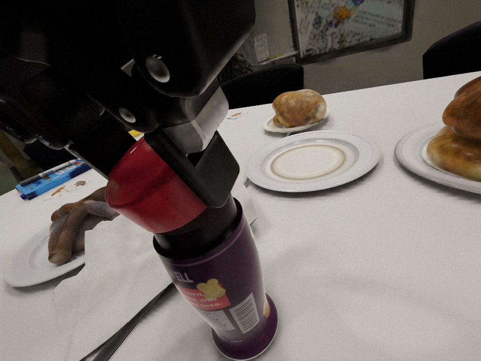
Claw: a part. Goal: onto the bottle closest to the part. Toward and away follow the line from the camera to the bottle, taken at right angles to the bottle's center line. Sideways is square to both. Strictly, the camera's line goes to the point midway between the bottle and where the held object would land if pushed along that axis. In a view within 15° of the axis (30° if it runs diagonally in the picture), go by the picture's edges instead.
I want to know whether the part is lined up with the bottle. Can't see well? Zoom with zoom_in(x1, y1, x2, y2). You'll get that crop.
zoom_in(70, 60, 270, 260)
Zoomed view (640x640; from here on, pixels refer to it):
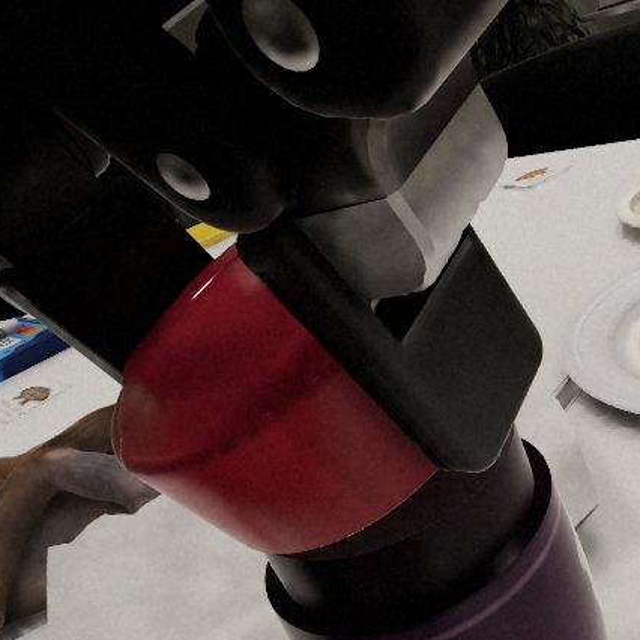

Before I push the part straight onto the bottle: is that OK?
No. Tilt the part's top 18° to the right and 9° away from the viewer, pivoting on its lower end. Then guide it straight on.

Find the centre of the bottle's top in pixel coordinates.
[382, 459]

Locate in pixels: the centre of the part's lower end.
[356, 398]

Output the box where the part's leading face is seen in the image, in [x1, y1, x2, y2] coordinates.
[219, 276, 503, 554]

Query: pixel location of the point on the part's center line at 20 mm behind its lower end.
[258, 305]

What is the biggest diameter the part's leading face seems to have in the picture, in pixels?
351 px

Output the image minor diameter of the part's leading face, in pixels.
187 px

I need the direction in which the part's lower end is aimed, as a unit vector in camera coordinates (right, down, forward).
[0.45, 0.61, 0.65]

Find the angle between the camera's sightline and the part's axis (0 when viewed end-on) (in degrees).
58°

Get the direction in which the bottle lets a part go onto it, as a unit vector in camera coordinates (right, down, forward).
[0.26, 0.84, 0.48]

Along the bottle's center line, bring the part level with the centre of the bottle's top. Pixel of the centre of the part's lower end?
[383, 458]

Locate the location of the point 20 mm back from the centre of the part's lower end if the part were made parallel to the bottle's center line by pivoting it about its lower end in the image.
[297, 273]
